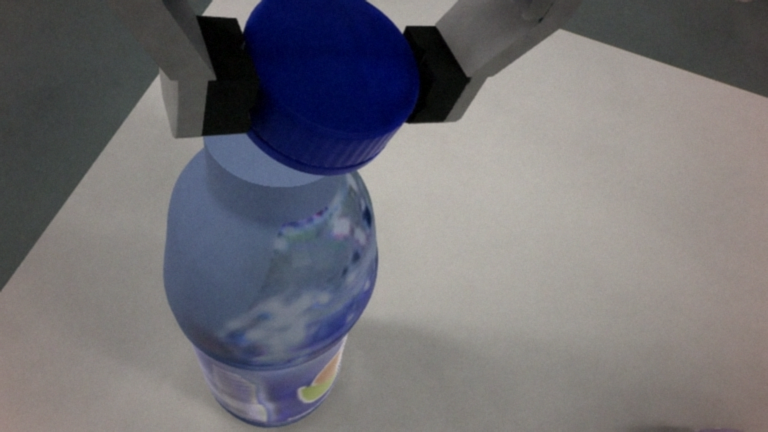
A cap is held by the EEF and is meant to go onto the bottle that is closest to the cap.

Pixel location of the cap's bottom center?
(314, 100)
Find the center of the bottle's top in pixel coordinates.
(277, 129)
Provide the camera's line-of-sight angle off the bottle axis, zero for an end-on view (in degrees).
40.1°
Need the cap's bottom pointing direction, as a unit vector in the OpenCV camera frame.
[-0.40, 0.35, 0.85]
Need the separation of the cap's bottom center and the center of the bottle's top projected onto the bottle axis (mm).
5.4 mm
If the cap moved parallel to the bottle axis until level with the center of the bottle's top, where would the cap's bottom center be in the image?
(312, 115)
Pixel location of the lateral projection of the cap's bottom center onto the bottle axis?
(277, 114)
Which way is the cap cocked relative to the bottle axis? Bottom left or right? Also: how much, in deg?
Left, 12.6°
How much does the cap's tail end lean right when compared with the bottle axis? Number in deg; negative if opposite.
12.6
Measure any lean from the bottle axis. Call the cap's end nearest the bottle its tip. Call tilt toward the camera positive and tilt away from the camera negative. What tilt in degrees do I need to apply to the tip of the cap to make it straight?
+9.0°
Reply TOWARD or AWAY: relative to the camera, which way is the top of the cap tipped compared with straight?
TOWARD
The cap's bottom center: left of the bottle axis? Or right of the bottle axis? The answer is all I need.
Right
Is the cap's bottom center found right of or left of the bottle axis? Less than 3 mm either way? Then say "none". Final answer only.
Right
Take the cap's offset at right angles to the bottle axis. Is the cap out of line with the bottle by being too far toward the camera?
No
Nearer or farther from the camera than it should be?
farther
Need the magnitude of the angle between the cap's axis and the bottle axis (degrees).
15.5°
